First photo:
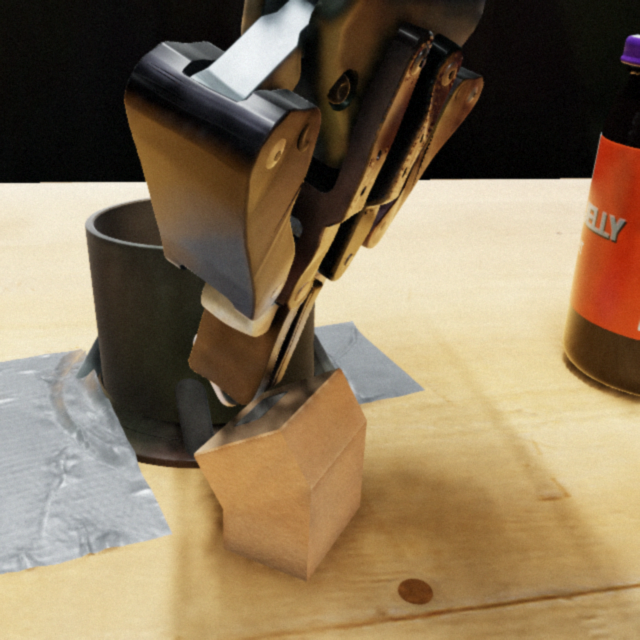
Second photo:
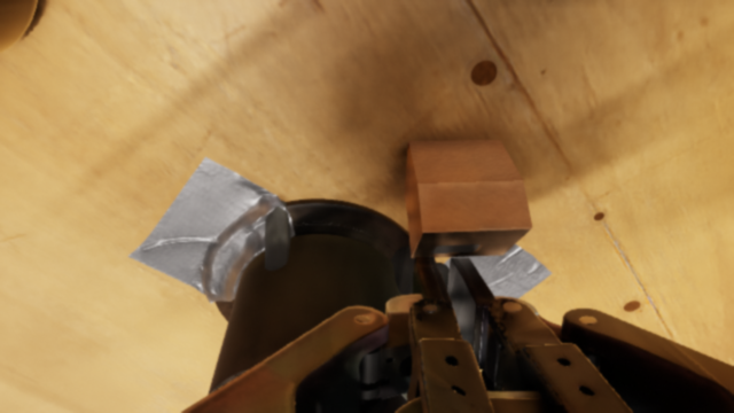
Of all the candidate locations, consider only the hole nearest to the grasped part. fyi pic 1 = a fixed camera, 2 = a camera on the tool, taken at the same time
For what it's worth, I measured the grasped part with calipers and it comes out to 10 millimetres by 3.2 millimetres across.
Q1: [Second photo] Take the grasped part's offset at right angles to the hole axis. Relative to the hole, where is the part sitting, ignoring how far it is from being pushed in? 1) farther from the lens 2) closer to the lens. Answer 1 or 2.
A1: 1
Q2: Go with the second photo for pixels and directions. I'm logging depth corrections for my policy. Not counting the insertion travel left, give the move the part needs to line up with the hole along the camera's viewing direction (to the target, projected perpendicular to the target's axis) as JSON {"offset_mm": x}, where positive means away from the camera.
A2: {"offset_mm": -9.9}
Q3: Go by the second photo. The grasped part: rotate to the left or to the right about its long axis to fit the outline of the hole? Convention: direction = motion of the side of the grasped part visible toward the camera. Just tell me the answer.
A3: left
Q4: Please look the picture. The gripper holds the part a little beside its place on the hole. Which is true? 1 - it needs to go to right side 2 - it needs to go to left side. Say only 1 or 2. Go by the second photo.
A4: 1
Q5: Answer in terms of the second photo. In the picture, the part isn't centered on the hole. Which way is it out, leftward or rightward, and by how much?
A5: Leftward, 7.7 mm
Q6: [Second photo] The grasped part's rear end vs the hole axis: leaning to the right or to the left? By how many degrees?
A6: left, 3°
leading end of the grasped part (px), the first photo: [239, 403]
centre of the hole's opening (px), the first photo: [261, 408]
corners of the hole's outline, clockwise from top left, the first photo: [234, 425], [263, 399], [287, 391], [259, 418]
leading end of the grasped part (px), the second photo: [436, 263]
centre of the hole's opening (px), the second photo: [456, 249]
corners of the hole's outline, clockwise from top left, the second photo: [436, 246], [481, 244], [474, 251], [432, 253]
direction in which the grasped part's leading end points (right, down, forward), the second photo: [0.01, -0.93, 0.37]
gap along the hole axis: 1.9 mm
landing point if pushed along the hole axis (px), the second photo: [436, 258]
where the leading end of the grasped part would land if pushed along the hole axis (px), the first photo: [242, 408]
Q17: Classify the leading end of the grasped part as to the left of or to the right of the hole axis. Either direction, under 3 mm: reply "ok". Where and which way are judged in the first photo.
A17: left
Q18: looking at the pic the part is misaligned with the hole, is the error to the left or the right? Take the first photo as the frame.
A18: to the left
